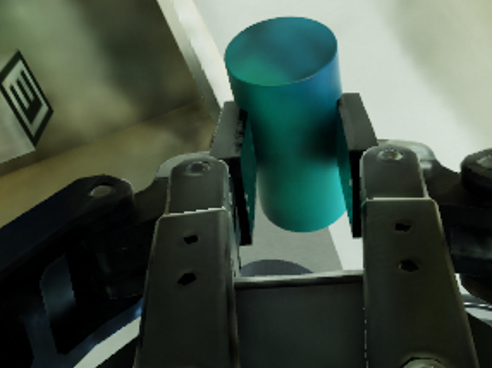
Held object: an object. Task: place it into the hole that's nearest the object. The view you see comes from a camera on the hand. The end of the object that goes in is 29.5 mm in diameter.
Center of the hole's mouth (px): [278, 295]
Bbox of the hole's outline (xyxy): [225, 259, 331, 337]
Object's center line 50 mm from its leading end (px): [283, 73]
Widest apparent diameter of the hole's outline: 107 px
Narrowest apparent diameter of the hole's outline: 76 px
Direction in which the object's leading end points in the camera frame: [0.14, 0.78, 0.62]
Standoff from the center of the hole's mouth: 36.5 mm
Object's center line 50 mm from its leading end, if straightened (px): [330, 46]
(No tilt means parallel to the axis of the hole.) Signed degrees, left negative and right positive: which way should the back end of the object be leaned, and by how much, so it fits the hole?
+13°
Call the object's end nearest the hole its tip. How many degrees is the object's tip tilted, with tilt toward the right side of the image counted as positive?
13°
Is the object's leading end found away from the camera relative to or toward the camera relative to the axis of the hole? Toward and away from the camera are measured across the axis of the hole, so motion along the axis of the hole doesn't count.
Away
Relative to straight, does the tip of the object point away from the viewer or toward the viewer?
away
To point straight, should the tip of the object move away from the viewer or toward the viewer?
toward
